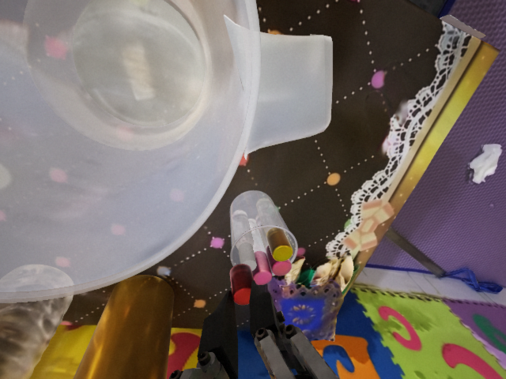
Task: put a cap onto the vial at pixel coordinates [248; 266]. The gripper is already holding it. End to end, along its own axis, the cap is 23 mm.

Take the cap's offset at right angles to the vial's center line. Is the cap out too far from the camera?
No

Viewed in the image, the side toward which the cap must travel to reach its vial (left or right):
Right

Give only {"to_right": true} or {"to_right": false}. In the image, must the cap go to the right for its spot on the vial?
{"to_right": true}

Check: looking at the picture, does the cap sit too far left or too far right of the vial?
Too far left
